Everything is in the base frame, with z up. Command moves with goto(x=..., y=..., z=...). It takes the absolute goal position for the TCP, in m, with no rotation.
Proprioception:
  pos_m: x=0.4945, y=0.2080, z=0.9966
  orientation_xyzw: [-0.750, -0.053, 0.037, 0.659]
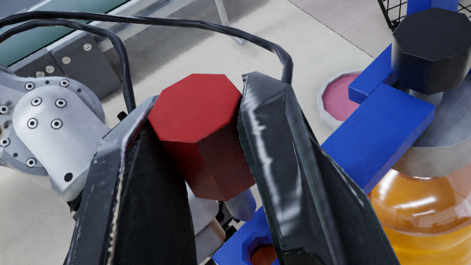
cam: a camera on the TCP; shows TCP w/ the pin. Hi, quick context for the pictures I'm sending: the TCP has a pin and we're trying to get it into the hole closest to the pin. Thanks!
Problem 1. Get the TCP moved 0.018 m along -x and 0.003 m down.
goto(x=0.4765, y=0.2080, z=0.9936)
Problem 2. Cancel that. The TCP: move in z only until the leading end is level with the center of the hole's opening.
goto(x=0.4945, y=0.2080, z=0.9914)
